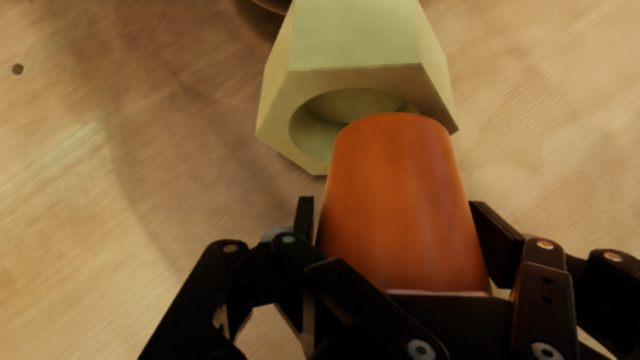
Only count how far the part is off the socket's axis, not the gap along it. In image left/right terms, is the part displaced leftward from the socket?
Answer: No
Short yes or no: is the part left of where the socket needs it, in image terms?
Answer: No
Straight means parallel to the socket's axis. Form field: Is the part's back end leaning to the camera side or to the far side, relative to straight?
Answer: The back end leans 5° to the far side.
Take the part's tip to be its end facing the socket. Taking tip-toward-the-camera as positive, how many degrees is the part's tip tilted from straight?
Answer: 5 degrees
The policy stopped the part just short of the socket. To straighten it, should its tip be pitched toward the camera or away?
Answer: Its tip should be pitched away from the camera.
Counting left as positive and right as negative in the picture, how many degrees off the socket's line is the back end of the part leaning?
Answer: 2°
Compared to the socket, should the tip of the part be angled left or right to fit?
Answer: Left.
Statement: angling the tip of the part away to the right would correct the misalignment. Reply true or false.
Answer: false
